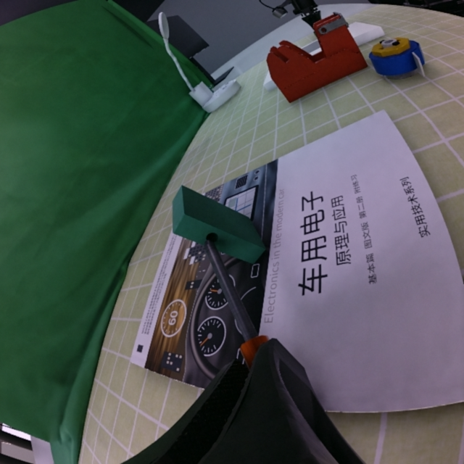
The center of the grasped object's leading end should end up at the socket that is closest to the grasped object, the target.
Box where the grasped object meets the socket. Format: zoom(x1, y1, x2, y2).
zoom(160, 200, 260, 300)
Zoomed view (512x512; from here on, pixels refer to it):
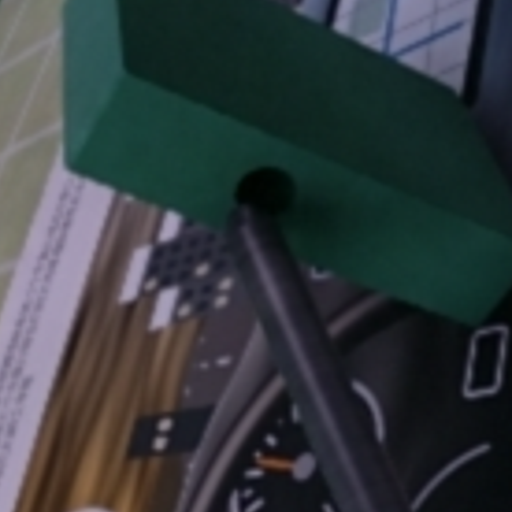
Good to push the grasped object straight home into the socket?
Not yet. Tilt the grasped object's back end 8° left and 12° closer to the camera, pivoting on its leading end. Move the grasped object 2.8 mm right and 0.8 mm closer to the camera. Then slide it straight in.
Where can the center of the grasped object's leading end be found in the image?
[244, 215]
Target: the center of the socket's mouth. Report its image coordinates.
[265, 192]
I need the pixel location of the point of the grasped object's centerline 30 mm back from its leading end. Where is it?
[344, 440]
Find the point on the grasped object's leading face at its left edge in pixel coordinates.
[223, 223]
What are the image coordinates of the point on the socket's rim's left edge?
[235, 200]
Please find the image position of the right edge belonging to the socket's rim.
[296, 185]
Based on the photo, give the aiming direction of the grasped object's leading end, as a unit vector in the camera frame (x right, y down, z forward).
[-0.37, -0.67, 0.65]
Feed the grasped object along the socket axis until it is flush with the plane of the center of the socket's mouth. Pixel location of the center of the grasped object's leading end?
[242, 204]
